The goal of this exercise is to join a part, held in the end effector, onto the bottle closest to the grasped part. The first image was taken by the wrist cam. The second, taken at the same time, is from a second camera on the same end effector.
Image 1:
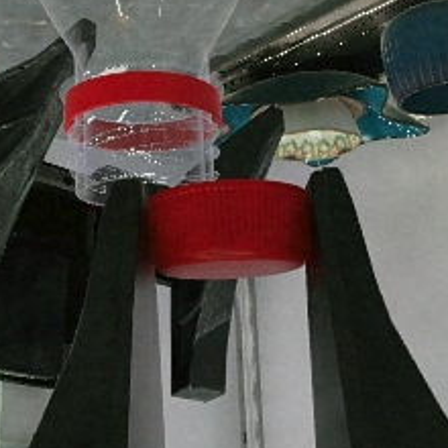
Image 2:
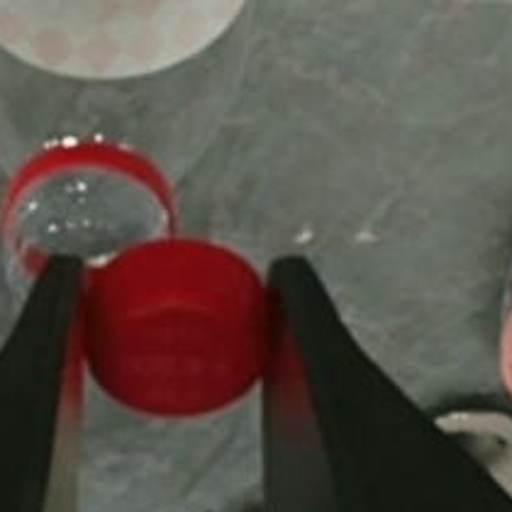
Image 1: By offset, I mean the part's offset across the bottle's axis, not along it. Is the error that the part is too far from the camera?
Yes
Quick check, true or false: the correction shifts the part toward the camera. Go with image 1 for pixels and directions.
True
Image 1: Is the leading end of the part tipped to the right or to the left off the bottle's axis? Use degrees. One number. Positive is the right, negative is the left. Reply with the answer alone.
1
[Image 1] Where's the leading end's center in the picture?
(228, 199)
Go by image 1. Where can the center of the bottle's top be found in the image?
(145, 193)
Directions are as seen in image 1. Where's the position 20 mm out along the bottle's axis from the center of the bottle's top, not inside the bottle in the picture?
(148, 308)
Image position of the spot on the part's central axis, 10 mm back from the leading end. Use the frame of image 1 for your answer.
(230, 254)
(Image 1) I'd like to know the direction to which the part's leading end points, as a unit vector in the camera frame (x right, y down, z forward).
[-0.05, -0.96, 0.27]
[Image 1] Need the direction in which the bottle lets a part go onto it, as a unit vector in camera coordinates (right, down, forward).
[-0.06, -0.96, 0.27]
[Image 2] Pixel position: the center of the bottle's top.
(85, 281)
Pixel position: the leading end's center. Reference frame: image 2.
(176, 305)
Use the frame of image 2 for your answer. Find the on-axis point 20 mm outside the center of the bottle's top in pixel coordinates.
(79, 378)
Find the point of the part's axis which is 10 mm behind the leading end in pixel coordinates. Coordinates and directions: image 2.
(176, 352)
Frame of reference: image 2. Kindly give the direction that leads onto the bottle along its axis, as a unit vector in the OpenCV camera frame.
[-0.04, -0.72, 0.69]
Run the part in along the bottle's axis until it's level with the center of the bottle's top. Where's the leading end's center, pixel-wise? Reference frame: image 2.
(176, 300)
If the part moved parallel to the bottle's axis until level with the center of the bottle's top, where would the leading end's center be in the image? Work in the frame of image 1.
(228, 193)
